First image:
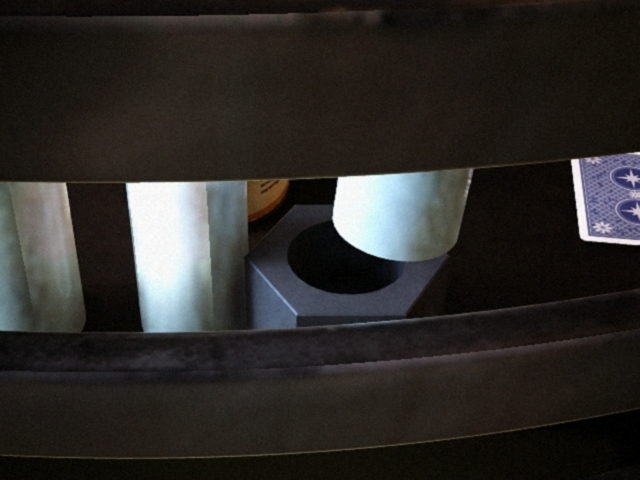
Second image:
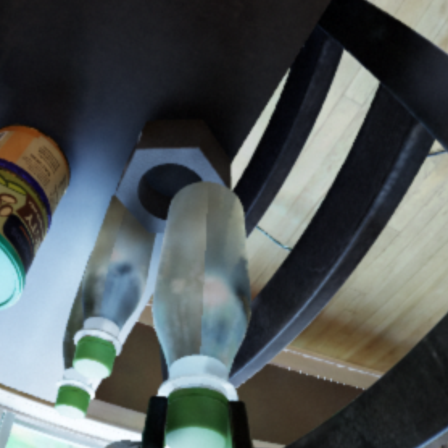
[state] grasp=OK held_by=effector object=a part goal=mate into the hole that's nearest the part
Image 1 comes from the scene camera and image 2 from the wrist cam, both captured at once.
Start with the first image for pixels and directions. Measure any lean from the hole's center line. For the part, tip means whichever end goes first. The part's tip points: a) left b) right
a
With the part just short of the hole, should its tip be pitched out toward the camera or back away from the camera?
Back away from the camera
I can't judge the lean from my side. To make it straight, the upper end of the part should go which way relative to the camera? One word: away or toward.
toward
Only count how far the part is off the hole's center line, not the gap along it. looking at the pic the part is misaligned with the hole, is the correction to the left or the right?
to the left
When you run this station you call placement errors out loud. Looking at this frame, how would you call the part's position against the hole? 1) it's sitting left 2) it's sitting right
2
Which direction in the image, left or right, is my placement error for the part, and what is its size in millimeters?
Right, 18.5 mm
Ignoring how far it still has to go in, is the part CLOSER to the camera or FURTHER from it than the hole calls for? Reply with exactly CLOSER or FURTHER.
CLOSER
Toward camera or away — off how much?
18.8 mm toward the camera.
